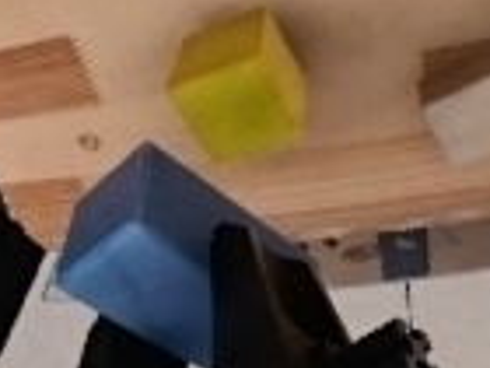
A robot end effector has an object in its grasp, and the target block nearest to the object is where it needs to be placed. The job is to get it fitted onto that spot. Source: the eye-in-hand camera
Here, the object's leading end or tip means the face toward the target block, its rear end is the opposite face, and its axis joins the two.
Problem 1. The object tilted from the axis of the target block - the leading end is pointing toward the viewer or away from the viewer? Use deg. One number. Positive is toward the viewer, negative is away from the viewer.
-5

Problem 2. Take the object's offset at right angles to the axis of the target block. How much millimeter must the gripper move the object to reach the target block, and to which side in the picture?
2 mm to the right

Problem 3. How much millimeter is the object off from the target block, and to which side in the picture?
2 mm to the left

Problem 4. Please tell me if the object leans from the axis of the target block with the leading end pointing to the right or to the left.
Left

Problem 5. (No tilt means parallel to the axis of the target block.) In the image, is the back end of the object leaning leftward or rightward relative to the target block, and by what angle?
Rightward, 7°

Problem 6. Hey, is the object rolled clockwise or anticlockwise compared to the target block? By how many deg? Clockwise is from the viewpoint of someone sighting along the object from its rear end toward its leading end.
Anticlockwise, 19°

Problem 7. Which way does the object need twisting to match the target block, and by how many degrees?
Clockwise, 19°

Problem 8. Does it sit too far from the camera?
Yes.

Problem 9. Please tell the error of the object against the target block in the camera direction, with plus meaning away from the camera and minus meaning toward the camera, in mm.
+14 mm
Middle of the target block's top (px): [234, 115]
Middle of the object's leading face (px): [201, 233]
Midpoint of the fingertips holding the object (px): [199, 290]
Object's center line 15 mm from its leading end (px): [199, 278]
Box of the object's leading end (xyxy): [72, 134, 321, 310]
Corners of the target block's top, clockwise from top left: [162, 90], [257, 55], [303, 140], [213, 167]
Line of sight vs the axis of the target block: 39°
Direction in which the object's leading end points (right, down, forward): [0.12, -0.51, 0.85]
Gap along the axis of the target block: 33 mm
